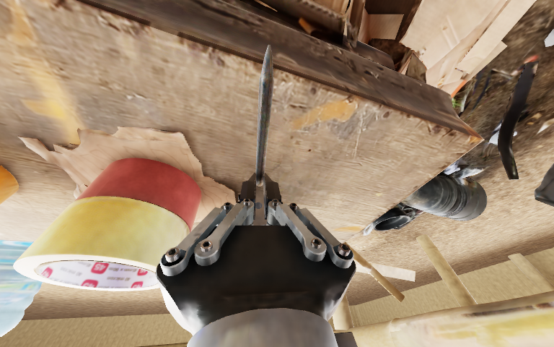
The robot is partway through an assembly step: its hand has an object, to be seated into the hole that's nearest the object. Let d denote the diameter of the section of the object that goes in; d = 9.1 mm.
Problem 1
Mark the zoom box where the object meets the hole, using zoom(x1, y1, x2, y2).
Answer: zoom(200, 150, 300, 250)
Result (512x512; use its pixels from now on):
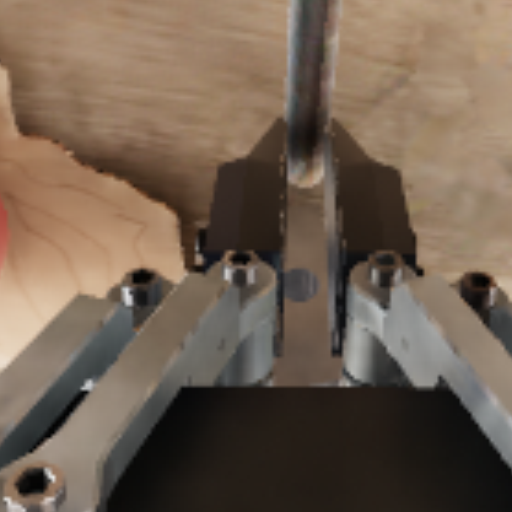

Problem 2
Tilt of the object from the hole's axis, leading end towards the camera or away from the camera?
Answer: away

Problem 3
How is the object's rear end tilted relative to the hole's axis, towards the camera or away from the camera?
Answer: towards

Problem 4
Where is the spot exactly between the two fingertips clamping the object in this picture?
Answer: (306, 125)

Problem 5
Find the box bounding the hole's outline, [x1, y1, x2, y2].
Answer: [278, 267, 319, 302]

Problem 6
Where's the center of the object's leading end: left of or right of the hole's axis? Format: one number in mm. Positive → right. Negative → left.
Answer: -1.0

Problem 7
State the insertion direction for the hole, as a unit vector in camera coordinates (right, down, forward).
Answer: [-0.13, 0.71, 0.70]

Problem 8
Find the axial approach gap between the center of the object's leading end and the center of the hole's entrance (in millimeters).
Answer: 30.7 mm

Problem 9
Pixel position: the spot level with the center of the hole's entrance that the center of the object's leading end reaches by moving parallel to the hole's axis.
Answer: (297, 254)

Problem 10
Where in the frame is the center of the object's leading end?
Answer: (303, 173)

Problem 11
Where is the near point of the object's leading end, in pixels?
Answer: (302, 189)

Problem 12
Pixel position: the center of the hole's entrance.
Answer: (298, 284)

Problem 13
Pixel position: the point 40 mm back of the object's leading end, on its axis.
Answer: (312, 54)

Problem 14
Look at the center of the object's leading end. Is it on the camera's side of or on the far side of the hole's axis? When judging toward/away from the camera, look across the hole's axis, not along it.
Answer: far side

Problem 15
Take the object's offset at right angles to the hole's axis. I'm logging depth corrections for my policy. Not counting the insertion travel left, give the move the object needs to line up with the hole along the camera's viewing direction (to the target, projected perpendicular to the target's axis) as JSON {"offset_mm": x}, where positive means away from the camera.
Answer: {"offset_mm": -8.8}

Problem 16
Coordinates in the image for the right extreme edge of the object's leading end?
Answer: (323, 174)
